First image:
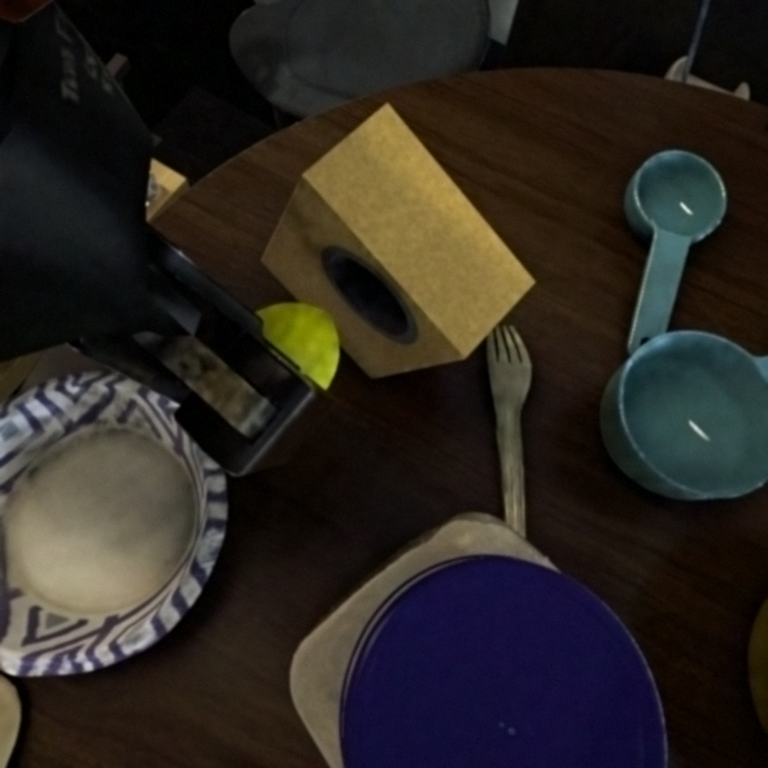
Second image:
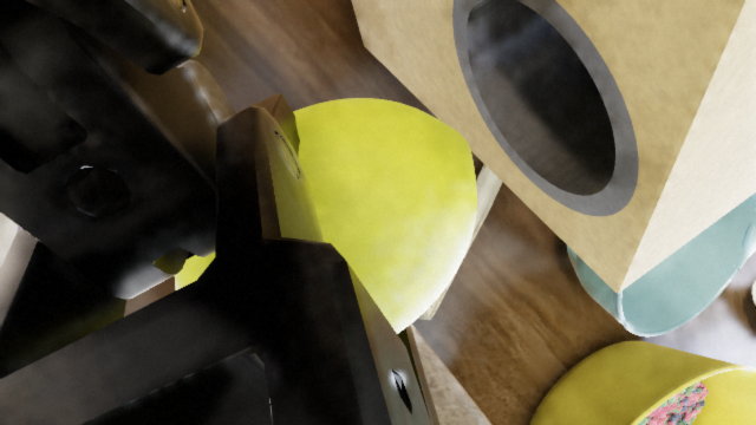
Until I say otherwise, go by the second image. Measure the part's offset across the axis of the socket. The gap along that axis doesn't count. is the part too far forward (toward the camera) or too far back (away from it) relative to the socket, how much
too far forward, 8.3 mm
